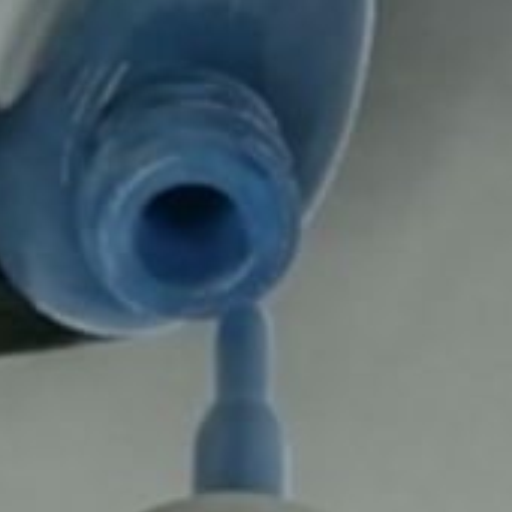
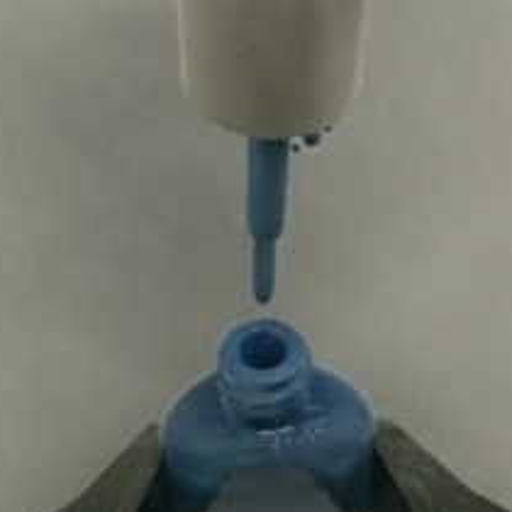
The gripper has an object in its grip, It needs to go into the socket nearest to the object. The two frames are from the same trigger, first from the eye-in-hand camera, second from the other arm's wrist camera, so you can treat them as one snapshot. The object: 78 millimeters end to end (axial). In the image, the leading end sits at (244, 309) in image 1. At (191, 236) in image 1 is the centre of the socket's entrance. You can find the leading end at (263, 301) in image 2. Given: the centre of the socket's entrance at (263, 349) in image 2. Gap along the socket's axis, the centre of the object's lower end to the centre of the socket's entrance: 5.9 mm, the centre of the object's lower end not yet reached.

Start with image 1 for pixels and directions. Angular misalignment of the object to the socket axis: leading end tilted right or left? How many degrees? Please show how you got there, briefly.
Leading end at (244, 309)
10 mm back along its center line: (241, 396)
If it were straight, that would be at (254, 393)
The difference has a component of 12.7 px left
At about 19.1 px/mm, that's 12.7 / 19.1 = 0.7 mm
Its rear end leans asin(0.7 / 10) = 4° that way, so its leading end points right
Final answer: right, 4°

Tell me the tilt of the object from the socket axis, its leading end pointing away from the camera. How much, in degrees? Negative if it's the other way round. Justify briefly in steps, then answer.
If it were straight, the object would be seen about 26° from end-on
It's seen about 27° from end-on
Its rear end leans 27 - 26 = 1° away from the camera, so its leading end points towards the camera
Final answer: -1

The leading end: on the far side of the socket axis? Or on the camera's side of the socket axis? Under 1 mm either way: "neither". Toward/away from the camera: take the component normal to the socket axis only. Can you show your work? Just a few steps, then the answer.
Image 1: leading end at (244, 309), socket at (191, 236)
Image 2: leading end at (263, 301), socket at (263, 349)
Let g be the gap along the axis, d the offset away from image 1's camera, and s the offset to the right in image 1
s ≈ 2.5 mm
In image 1 it looks 4.2 mm out along the axis: 0.42 g + 0.91 d - 0.01 s = 4.2
In image 2 it looks 6.1 mm out along the axis: 0.6 g + 0.46 d + 0.65 s = 6.1
Solving: g = 6.0 mm, d = 1.9 mm
Final answer: far side
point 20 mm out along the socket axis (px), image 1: (206, 402)
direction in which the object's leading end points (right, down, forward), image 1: [-0.03, -0.53, 0.85]
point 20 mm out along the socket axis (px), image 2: (258, 240)
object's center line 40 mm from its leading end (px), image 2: (271, 25)
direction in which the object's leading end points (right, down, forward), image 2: [-0.03, 0.54, 0.84]
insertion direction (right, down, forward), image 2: [0.01, 0.58, 0.81]
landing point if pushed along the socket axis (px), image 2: (264, 330)
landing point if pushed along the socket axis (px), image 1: (238, 264)

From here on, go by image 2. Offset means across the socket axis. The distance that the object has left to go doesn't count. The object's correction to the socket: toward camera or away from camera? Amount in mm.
Toward camera, 3.2 mm.

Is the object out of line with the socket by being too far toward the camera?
No
